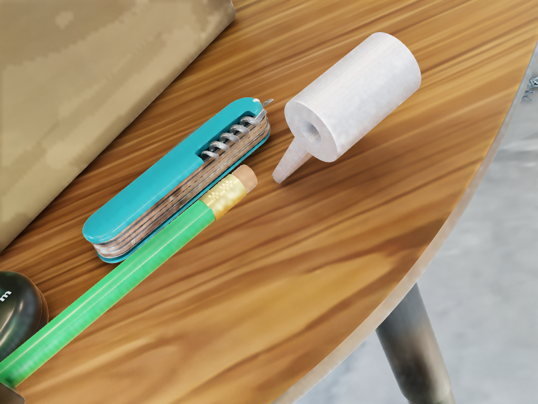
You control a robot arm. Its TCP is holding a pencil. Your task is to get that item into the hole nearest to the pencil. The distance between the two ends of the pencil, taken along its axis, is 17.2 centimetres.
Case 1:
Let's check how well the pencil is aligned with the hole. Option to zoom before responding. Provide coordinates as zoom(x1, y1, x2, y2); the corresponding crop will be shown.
zoom(180, 40, 390, 250)
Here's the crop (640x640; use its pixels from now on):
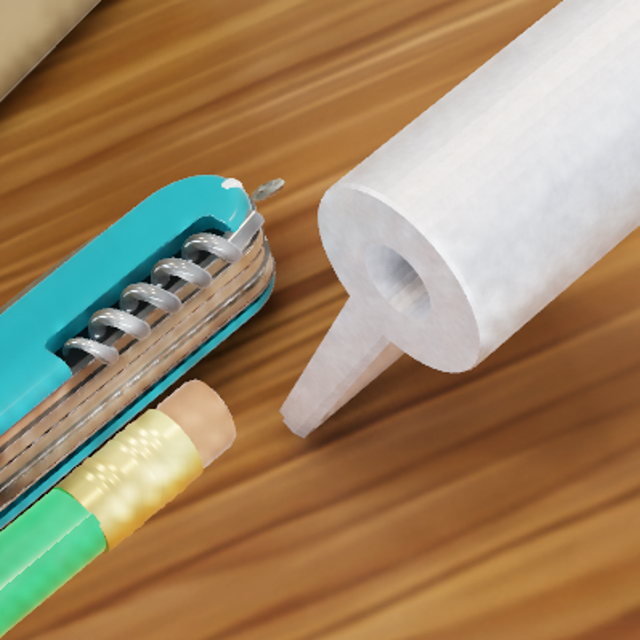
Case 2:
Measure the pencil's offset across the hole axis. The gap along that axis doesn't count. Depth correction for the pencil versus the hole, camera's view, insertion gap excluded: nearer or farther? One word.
farther
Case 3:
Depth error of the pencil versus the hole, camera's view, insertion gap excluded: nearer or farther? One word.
nearer
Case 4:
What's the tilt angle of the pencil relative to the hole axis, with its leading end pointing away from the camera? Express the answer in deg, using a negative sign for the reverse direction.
-1
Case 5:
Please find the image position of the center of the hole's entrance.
(397, 281)
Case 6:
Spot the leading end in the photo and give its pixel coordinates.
(217, 406)
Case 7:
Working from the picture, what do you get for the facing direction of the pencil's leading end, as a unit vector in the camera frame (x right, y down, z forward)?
[0.72, -0.62, 0.32]
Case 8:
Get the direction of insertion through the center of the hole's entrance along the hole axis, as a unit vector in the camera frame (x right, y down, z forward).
[0.72, -0.61, 0.33]
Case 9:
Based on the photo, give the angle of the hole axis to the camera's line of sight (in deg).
65
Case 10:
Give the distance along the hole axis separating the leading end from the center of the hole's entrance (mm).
26.5
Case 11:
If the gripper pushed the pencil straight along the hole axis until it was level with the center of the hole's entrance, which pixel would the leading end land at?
(394, 259)
